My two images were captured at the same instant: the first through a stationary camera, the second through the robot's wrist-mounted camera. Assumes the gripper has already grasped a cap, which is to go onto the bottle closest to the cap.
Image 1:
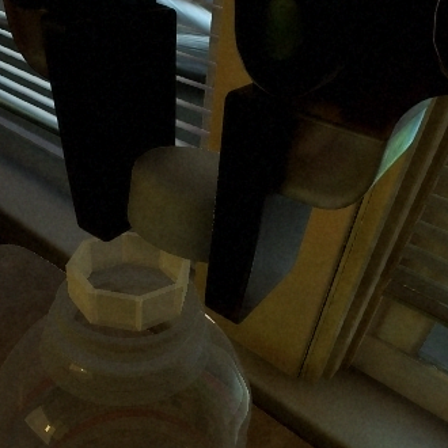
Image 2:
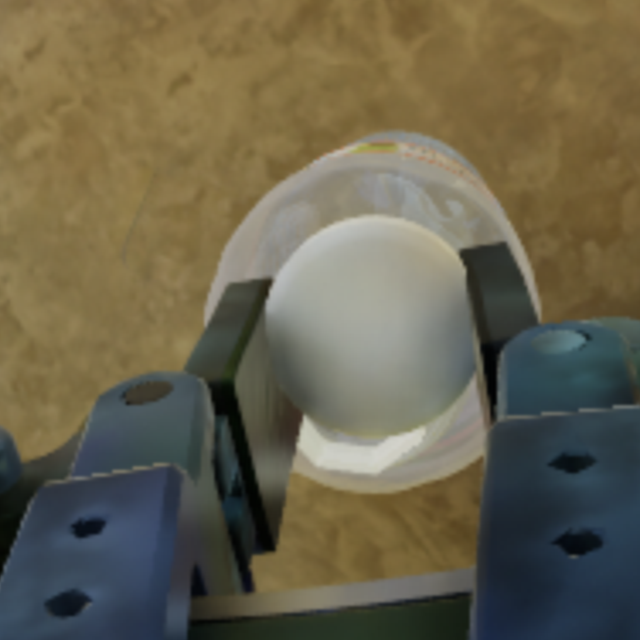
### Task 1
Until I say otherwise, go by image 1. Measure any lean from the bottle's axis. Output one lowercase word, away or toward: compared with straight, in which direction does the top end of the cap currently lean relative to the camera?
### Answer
away
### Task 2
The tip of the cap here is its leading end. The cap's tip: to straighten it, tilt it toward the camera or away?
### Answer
Away, by 2°.
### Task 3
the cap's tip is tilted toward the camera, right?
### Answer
yes
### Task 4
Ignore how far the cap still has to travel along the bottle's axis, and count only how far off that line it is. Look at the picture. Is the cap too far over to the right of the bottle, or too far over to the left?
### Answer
right
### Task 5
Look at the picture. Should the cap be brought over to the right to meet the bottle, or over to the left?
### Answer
left
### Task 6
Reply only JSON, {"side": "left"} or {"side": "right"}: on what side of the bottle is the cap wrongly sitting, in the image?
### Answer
{"side": "right"}
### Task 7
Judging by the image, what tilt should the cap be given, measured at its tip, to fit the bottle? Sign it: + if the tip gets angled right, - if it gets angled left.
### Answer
4°
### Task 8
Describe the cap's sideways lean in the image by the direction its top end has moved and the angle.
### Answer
Right, 4°
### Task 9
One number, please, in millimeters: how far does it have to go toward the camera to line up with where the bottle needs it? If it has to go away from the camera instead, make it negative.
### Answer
+6.4 mm
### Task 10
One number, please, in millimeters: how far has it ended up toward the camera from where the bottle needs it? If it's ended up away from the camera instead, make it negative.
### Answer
-6.4 mm
